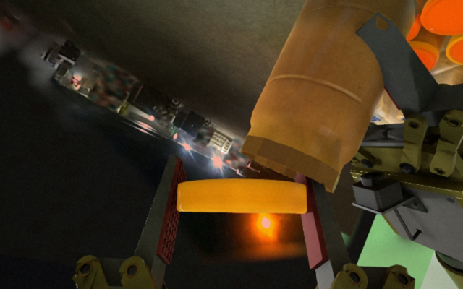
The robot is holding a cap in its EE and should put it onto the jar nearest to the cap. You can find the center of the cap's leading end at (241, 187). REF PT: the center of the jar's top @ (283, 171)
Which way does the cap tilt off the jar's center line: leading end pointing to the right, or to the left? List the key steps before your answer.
Leading end at (241, 187)
10 mm back along its center line: (241, 204)
If it were straight, that would be at (234, 202)
The difference has a component of 7.2 px to the right
At about 1.68 px/mm, that's 7.2 / 1.68 = 4.3 mm
Its tail end leans asin(4.3 / 10) = 25° that way, so its leading end points to the left
Answer: left
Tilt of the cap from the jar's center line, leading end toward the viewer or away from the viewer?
away
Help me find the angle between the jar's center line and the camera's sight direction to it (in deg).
85
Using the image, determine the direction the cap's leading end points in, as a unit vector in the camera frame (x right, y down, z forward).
[0.02, -0.96, 0.28]
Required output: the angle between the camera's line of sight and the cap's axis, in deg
84
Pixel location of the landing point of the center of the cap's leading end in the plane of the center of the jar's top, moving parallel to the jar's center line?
(256, 155)
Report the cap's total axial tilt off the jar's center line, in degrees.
26
